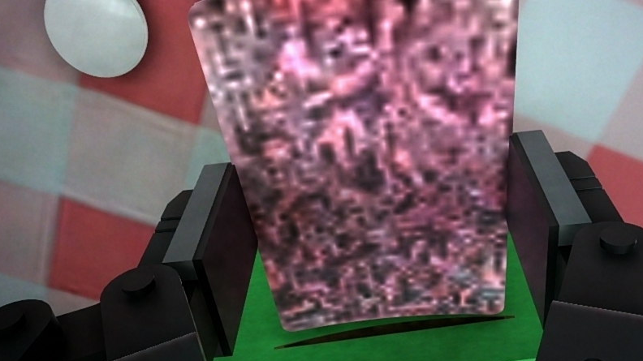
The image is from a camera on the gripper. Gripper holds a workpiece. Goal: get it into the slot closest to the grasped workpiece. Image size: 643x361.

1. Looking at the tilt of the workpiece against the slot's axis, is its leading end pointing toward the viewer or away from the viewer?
Away

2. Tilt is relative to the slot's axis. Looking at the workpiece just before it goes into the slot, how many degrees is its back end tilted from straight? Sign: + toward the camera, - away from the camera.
+13°

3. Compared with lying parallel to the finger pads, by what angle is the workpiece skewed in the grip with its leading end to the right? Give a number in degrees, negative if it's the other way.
0

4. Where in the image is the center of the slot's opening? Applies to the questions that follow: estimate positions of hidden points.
(391, 328)

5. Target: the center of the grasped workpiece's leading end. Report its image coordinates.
(392, 320)

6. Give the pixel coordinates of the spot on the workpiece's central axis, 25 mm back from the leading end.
(383, 250)

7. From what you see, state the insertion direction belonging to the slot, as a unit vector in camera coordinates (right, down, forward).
[0.18, 0.86, 0.48]

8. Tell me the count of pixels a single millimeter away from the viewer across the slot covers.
2.4

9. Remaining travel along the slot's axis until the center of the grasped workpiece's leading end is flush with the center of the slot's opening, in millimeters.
3 mm

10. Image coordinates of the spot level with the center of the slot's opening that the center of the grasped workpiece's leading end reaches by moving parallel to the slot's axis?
(394, 328)

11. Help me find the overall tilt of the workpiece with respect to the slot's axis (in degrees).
13
